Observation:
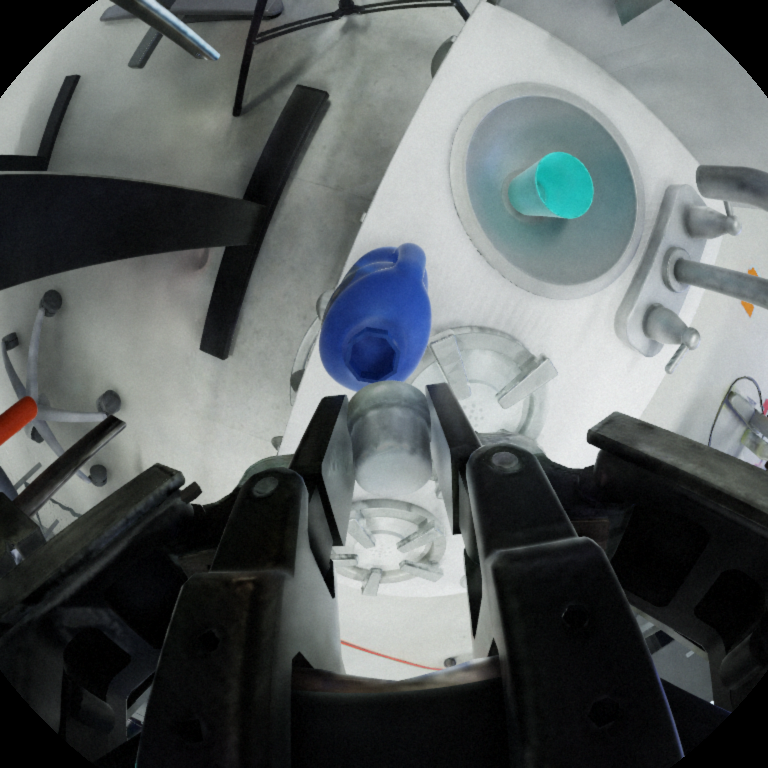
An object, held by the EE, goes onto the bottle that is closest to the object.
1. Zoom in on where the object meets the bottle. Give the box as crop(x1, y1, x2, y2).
crop(270, 250, 530, 510)
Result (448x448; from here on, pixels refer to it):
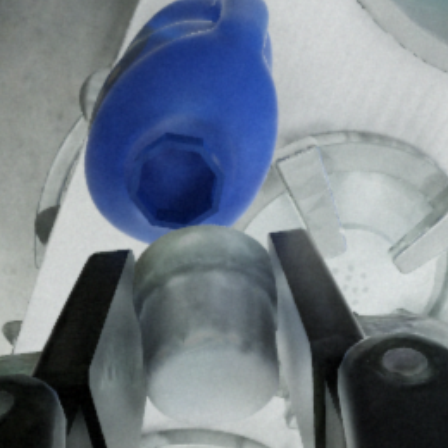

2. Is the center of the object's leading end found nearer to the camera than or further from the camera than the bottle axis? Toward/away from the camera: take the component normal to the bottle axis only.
further

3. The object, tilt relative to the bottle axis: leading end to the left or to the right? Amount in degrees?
left, 2.3°

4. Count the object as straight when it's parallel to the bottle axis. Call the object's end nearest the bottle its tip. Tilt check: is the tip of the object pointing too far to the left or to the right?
left

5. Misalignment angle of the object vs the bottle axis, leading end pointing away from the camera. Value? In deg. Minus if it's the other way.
-10.3

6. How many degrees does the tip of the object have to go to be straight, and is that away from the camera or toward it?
10.3°, away from the camera
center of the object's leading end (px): (204, 282)
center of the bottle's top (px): (176, 187)
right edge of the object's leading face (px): (276, 281)
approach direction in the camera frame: [-0.01, -0.41, 0.91]
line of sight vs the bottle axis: 19.7°
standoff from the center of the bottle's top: 22.9 mm
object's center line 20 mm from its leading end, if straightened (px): (206, 352)
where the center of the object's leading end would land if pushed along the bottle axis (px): (202, 228)
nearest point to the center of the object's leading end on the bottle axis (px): (172, 234)
